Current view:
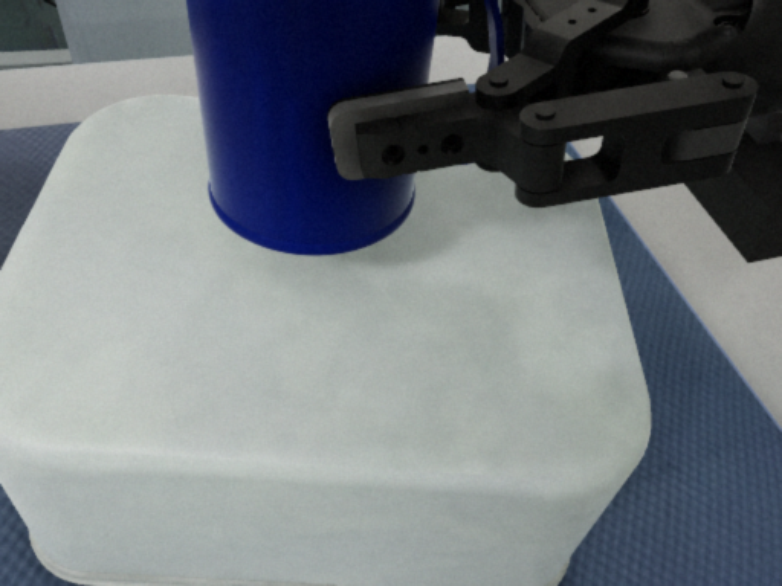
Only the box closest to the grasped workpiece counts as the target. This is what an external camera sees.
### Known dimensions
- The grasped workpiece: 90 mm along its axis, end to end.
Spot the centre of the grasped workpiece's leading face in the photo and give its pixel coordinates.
(313, 189)
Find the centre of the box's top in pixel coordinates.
(331, 246)
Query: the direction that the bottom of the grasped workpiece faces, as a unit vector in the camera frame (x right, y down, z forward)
[-0.09, 0.70, 0.71]
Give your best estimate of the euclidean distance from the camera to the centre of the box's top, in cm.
26.8 cm
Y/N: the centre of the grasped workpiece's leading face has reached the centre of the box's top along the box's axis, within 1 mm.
No
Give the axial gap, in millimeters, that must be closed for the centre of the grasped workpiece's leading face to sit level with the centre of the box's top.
29.3 mm
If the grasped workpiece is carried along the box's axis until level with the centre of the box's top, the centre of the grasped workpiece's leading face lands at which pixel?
(311, 245)
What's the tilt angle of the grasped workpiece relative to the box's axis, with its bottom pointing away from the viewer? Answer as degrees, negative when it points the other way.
-5.3
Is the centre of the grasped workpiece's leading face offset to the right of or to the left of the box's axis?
Left
